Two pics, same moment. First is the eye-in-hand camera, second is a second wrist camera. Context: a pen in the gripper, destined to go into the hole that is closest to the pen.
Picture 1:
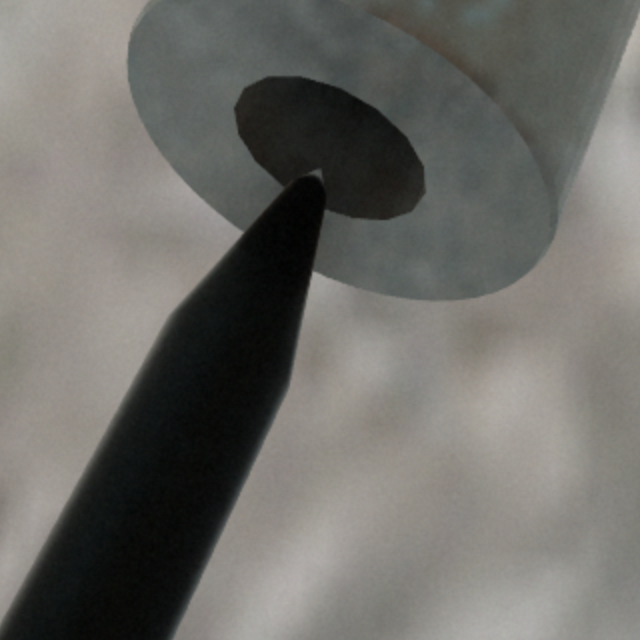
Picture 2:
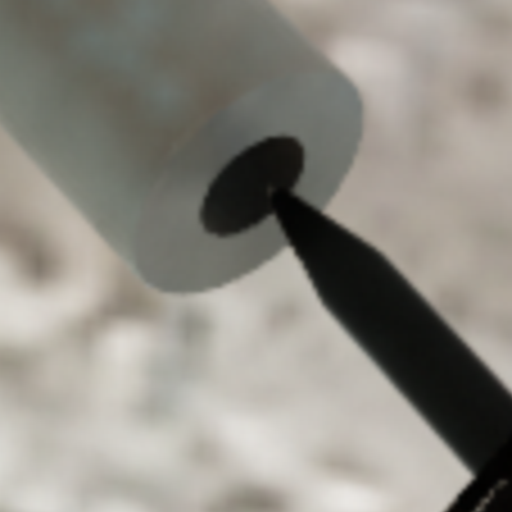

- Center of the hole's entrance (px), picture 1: (328, 149)
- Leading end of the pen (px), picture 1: (320, 167)
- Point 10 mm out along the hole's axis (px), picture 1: (257, 285)
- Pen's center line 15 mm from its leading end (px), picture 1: (216, 373)
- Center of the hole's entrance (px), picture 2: (253, 186)
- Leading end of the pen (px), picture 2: (268, 186)
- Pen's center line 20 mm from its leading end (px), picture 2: (393, 324)
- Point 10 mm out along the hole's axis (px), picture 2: (319, 254)
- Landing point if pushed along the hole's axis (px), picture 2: (265, 183)
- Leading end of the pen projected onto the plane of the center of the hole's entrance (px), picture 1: (322, 163)
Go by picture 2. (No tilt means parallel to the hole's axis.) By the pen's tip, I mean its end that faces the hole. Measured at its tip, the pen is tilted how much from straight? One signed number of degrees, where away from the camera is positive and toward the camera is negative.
+3°
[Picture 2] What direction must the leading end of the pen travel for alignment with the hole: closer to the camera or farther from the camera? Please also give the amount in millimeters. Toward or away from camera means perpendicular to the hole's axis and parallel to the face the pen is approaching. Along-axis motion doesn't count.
1.2 mm closer
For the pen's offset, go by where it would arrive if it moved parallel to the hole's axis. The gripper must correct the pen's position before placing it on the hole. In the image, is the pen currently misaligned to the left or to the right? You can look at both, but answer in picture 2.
To the right
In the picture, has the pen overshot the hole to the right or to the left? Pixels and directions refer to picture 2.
It has overshot to the right.
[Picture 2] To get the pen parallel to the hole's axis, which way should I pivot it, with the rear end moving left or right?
Right
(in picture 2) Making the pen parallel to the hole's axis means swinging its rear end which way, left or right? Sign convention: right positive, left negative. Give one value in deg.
2
